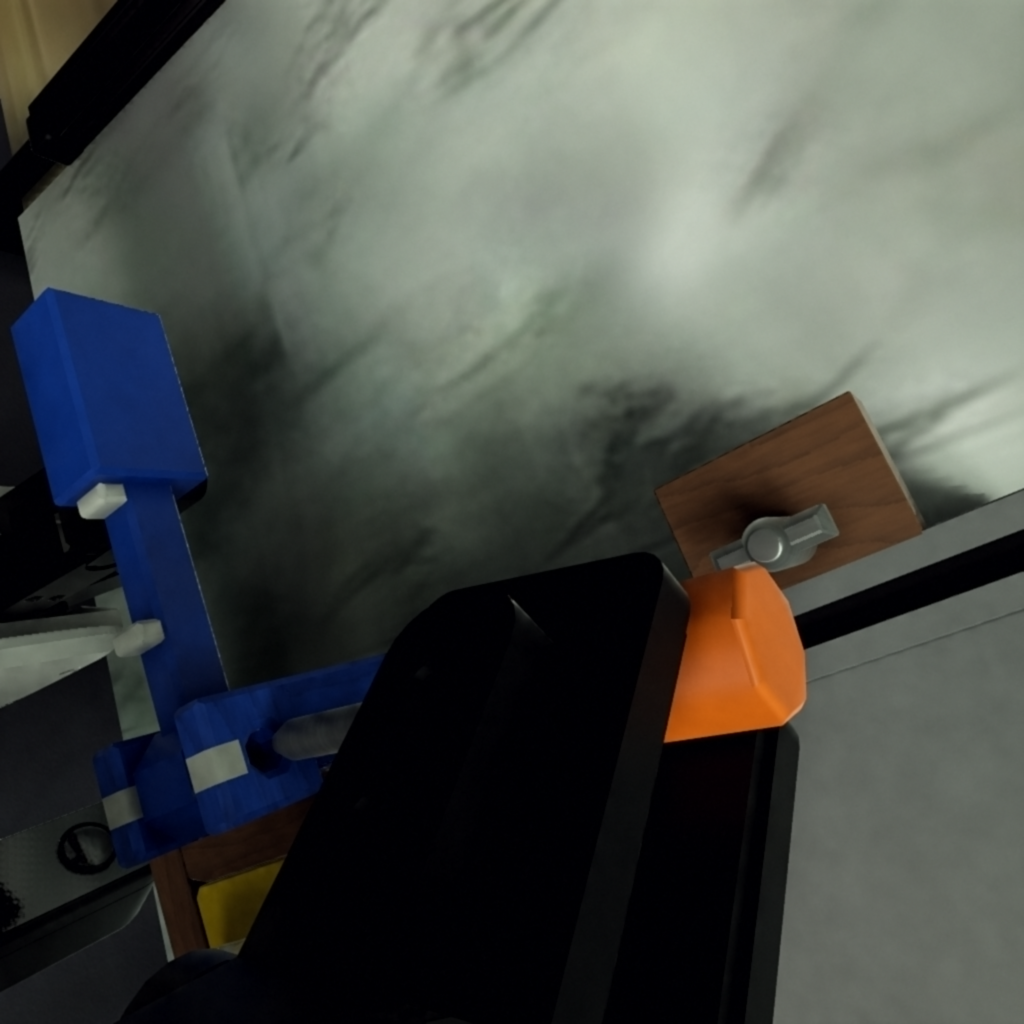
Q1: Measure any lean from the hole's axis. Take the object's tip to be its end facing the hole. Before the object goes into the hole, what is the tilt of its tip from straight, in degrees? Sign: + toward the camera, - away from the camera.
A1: -5.1°

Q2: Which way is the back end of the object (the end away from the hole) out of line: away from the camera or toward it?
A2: Toward it

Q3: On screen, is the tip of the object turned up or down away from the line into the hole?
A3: up

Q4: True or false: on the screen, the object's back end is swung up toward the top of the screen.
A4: False

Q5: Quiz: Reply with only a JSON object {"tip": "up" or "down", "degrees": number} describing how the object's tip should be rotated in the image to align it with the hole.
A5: {"tip": "down", "degrees": 7.2}
